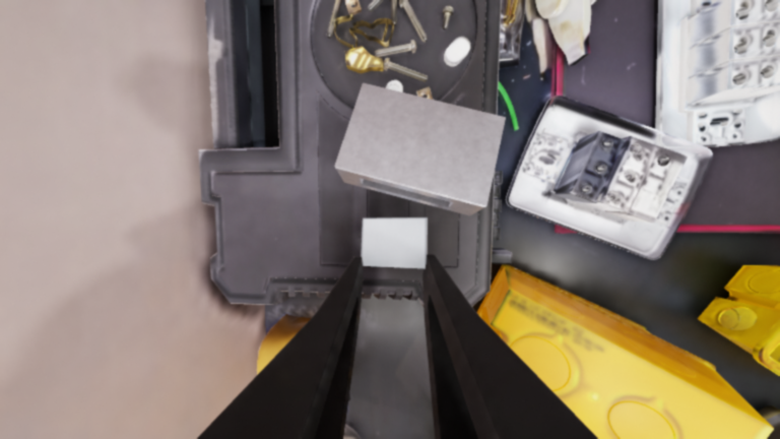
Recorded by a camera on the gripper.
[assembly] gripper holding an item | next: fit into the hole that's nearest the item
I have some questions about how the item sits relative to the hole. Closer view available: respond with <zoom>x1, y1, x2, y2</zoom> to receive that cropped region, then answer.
<zoom>300, 100, 490, 290</zoom>
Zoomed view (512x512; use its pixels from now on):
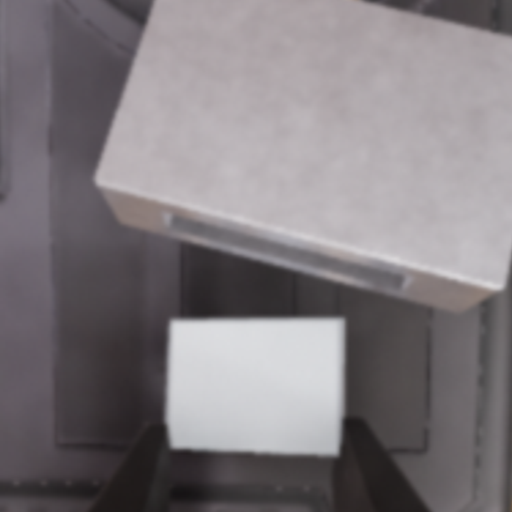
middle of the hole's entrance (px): (285, 252)
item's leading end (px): (254, 320)
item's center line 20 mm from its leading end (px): (251, 449)
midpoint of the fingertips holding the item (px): (252, 446)
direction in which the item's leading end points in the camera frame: [0.03, -0.99, 0.14]
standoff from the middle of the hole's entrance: 5.7 mm
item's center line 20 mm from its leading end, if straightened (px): (219, 444)
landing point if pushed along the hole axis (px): (264, 286)
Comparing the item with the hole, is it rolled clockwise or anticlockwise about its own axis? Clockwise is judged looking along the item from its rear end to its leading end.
anticlockwise
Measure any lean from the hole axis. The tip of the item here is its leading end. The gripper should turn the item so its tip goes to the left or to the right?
So the tip goes to the right.
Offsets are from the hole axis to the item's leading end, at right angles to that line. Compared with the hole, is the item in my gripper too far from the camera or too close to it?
It's too far from the camera.
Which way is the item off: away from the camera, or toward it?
away
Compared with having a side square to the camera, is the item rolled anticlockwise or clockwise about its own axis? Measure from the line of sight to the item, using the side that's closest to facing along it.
anticlockwise
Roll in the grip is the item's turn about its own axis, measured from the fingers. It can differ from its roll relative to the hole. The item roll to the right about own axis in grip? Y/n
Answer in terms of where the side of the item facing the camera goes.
no
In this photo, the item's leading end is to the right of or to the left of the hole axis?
left
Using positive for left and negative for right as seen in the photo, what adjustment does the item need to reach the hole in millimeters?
-1.5 mm
